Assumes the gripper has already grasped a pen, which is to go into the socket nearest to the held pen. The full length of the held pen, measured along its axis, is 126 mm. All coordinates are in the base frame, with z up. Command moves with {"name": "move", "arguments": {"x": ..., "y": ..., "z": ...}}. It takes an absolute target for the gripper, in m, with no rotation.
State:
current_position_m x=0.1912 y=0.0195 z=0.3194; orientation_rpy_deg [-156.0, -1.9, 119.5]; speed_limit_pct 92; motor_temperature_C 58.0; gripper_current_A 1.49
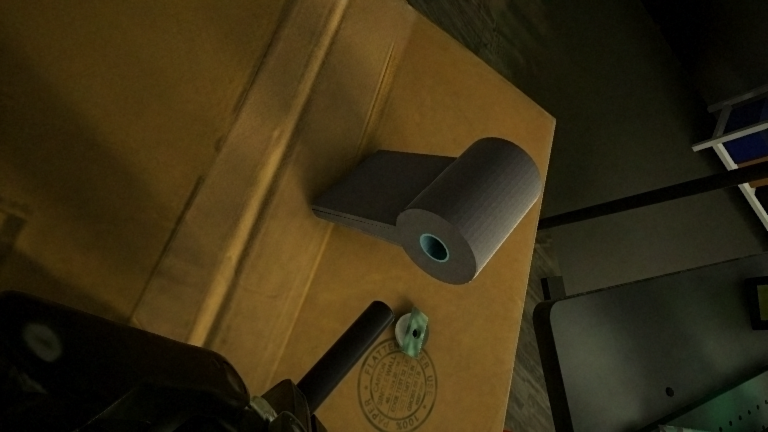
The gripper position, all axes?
x=0.1912 y=0.0195 z=0.3194
